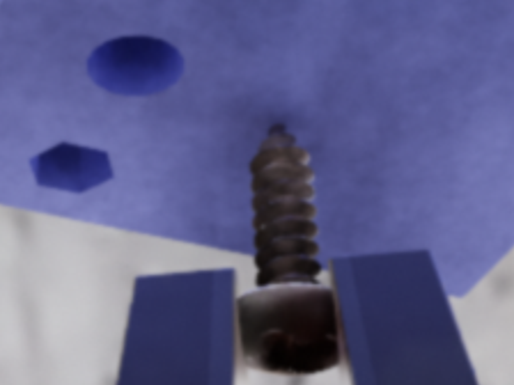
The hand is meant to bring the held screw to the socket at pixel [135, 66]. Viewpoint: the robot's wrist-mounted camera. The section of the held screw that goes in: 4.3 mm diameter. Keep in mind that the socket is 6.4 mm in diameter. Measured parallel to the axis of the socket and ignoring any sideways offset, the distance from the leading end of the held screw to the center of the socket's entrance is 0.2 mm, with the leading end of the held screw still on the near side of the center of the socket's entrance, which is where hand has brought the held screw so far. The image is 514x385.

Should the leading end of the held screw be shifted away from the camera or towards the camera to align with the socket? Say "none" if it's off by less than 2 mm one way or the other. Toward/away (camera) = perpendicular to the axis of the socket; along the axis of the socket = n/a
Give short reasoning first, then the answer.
Leading end at [277, 128], socket at [135, 66]
Gap along the axis ≈ 0.2 mm
Pushed straight in, it lands at [277, 125]
Its miss has a component of 65.5 px away from the camera
Scale that way ≈ 8.96 px/mm
Offset = 65.5 / 8.96 = 7.3 mm
Answer: Towards
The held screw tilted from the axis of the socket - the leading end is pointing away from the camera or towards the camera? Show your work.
If it were straight, the held screw would be seen about 54° from end-on
It's seen about 58° from end-on
Its rear end leans 58 - 54 = 4° away from the camera, so its leading end points towards the camera
Answer: Towards
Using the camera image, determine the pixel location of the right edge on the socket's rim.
[185, 64]
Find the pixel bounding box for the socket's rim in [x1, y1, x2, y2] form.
[86, 35, 184, 95]
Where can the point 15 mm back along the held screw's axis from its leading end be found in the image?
[289, 329]
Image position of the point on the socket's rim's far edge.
[138, 96]
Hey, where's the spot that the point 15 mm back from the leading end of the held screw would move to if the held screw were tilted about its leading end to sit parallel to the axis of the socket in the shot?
[292, 322]
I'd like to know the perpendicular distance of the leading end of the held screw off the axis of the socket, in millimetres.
11.8 mm
